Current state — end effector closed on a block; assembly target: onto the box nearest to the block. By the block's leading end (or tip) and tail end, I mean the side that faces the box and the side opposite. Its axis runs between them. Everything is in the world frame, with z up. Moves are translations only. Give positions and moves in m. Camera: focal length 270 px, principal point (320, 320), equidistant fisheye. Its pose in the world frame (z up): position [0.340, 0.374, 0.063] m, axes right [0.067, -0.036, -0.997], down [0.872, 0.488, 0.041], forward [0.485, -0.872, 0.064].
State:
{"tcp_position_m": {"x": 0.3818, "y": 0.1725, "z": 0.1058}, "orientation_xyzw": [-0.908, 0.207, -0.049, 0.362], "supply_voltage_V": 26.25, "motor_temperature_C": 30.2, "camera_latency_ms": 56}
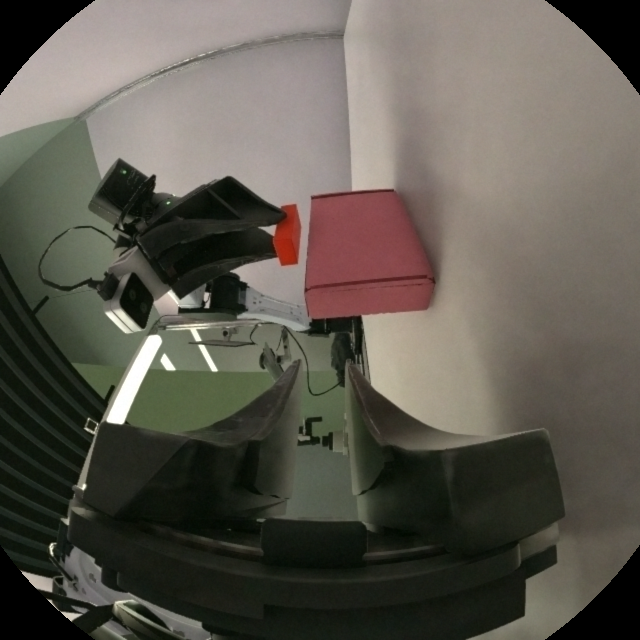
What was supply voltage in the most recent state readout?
26.25 V
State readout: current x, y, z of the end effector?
{"x": 0.3818, "y": 0.1725, "z": 0.1058}
